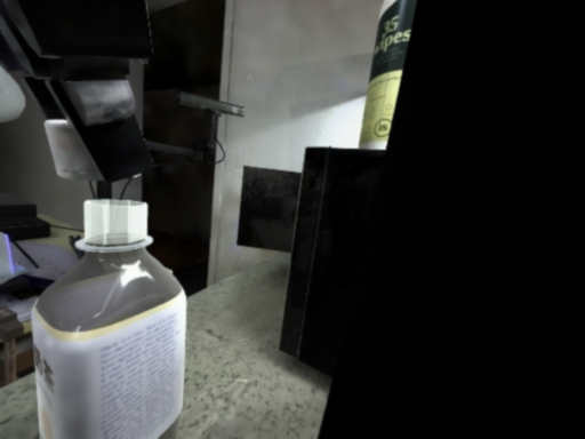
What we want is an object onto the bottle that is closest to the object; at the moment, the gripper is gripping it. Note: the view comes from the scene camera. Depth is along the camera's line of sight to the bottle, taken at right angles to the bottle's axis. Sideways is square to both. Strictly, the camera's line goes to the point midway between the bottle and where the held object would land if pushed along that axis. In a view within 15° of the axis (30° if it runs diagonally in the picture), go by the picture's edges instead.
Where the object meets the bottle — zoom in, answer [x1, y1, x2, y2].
[20, 100, 170, 250]
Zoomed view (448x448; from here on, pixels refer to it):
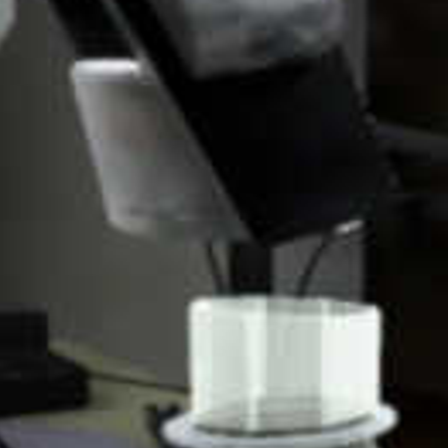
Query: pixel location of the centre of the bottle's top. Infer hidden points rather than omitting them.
(292, 306)
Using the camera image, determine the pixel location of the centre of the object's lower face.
(248, 220)
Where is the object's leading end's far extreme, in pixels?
(248, 200)
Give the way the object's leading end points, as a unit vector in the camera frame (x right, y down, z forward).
[-0.16, 0.92, 0.37]
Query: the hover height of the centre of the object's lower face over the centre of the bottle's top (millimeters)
14 mm
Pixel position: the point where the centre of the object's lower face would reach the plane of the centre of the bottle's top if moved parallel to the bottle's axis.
(249, 303)
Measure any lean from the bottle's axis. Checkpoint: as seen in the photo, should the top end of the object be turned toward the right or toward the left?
right
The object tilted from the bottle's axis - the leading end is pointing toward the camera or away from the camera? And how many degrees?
away, 11 degrees
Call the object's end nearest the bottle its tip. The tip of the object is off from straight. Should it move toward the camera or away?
toward
